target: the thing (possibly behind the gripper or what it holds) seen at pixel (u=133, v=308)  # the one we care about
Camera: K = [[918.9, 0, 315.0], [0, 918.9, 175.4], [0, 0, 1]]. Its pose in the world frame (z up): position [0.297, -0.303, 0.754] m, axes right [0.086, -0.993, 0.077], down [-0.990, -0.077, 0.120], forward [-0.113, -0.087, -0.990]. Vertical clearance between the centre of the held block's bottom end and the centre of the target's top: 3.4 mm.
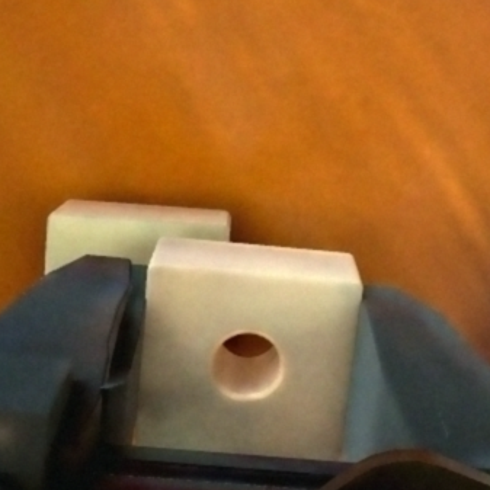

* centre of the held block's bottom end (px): [248, 330]
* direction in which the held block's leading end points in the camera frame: [-0.06, -0.22, 0.97]
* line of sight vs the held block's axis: 22.0°
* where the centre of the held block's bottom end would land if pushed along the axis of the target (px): [248, 324]

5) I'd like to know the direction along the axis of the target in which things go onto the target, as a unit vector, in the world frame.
[0.00, 0.00, -1.00]

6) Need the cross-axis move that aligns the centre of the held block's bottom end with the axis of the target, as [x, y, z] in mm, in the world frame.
[1.5, 19.0, 0.0]

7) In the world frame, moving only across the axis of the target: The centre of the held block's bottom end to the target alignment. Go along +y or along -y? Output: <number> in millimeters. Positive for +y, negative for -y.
19.0

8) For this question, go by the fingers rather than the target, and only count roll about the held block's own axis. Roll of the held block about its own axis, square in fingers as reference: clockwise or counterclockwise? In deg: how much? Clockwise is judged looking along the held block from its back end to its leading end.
0.4° counterclockwise

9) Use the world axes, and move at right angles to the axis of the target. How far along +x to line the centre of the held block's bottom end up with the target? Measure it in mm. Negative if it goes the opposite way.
1.5

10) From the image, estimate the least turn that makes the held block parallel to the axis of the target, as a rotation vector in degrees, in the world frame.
[1, 6, 0]

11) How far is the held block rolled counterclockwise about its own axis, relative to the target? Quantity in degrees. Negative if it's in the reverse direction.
-1.1

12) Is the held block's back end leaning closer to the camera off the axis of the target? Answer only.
no

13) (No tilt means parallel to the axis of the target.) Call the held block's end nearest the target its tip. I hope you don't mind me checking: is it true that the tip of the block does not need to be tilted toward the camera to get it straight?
Yes
